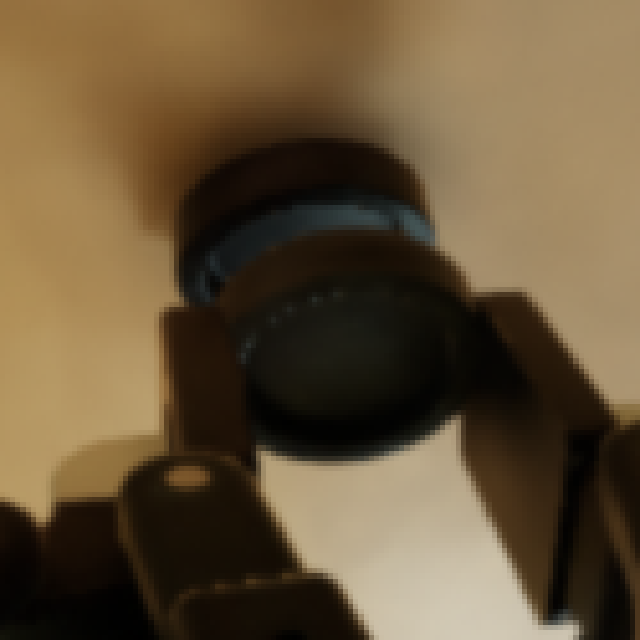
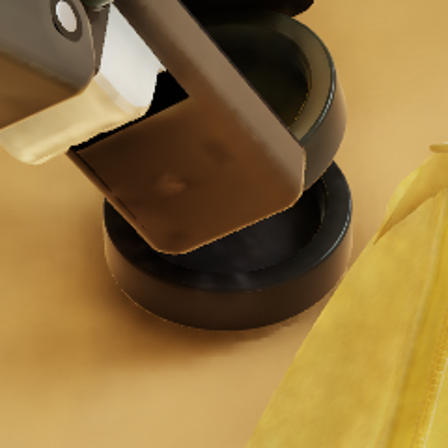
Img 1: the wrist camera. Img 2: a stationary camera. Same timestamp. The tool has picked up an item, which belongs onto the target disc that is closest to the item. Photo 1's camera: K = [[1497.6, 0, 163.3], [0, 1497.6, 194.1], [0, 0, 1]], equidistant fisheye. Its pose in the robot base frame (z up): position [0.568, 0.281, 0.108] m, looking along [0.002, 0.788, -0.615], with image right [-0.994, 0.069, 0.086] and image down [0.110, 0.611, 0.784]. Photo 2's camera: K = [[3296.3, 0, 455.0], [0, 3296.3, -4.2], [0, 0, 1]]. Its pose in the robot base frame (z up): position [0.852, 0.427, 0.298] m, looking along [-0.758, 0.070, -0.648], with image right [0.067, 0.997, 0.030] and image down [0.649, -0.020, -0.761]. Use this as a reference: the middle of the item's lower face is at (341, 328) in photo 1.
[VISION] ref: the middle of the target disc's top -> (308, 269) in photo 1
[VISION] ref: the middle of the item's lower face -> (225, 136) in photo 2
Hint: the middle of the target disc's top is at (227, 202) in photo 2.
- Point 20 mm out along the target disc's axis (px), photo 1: (333, 415)
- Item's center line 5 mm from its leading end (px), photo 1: (346, 359)
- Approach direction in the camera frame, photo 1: [-0.09, -0.78, 0.62]
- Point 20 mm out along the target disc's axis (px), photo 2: (225, 84)
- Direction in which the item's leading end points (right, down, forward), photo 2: [0.19, 0.71, 0.68]
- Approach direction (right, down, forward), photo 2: [-0.03, 0.76, 0.65]
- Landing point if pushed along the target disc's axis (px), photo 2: (226, 187)
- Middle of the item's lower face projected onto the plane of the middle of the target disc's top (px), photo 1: (329, 266)

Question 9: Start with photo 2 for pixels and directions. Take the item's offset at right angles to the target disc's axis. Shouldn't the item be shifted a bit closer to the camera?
Yes

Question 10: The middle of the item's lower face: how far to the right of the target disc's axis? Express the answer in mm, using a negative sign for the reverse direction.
-0.2

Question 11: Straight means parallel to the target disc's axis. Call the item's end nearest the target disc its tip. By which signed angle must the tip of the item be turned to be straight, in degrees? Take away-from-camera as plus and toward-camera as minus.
-2°

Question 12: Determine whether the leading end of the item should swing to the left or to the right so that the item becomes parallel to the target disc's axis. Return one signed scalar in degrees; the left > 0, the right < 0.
13

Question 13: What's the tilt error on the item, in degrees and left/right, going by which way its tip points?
13° right
